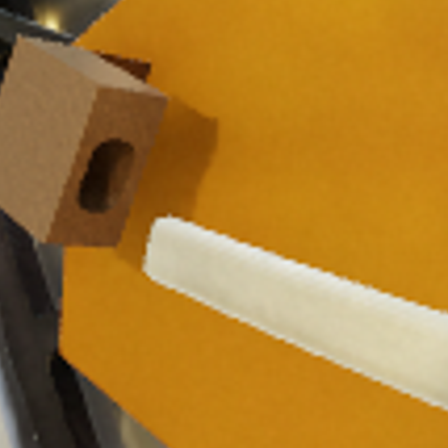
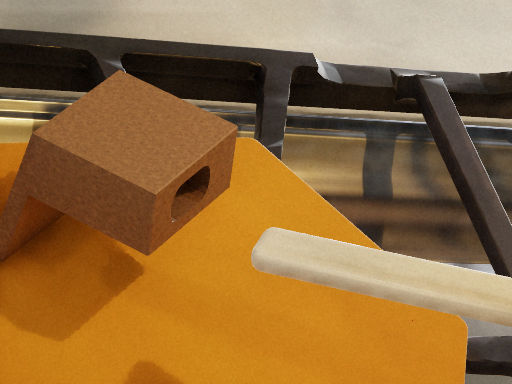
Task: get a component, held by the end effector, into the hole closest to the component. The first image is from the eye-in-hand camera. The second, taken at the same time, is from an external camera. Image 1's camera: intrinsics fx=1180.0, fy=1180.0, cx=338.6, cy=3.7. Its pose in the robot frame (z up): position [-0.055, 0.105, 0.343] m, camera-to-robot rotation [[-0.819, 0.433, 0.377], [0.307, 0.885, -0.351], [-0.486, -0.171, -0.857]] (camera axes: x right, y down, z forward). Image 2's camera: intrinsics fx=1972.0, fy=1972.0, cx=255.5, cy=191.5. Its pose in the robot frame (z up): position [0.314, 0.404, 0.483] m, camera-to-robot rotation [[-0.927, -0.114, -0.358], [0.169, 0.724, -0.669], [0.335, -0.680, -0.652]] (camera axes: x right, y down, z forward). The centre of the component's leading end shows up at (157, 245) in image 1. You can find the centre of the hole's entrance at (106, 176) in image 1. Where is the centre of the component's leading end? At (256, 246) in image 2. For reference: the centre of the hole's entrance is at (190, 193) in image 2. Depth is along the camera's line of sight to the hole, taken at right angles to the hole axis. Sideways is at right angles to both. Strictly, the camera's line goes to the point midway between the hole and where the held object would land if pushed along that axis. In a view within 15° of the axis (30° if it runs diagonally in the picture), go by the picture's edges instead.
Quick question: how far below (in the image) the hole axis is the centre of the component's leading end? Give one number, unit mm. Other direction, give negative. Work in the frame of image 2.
+5

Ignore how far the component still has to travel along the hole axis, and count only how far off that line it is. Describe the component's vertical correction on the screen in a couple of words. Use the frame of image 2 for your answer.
Move it up

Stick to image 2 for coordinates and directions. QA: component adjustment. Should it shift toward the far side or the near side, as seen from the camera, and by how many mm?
Far side, 5 mm

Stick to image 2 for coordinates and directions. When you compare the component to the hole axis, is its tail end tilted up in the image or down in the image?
up

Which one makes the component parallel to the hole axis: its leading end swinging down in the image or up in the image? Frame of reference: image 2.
up

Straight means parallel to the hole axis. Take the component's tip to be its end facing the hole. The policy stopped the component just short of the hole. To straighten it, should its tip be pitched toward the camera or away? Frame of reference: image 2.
Its tip should be pitched away from the camera.

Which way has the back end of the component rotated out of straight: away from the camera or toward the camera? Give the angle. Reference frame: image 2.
Away from the camera, 4.1°
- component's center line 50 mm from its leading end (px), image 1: (279, 293)
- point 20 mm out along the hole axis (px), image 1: (148, 205)
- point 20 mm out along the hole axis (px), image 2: (248, 222)
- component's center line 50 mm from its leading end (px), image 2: (427, 286)
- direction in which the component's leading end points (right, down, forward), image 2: [-0.94, -0.21, 0.28]
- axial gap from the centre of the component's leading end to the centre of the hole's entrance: 28 mm
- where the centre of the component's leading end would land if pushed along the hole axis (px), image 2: (176, 206)
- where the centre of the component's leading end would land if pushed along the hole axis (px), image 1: (98, 202)
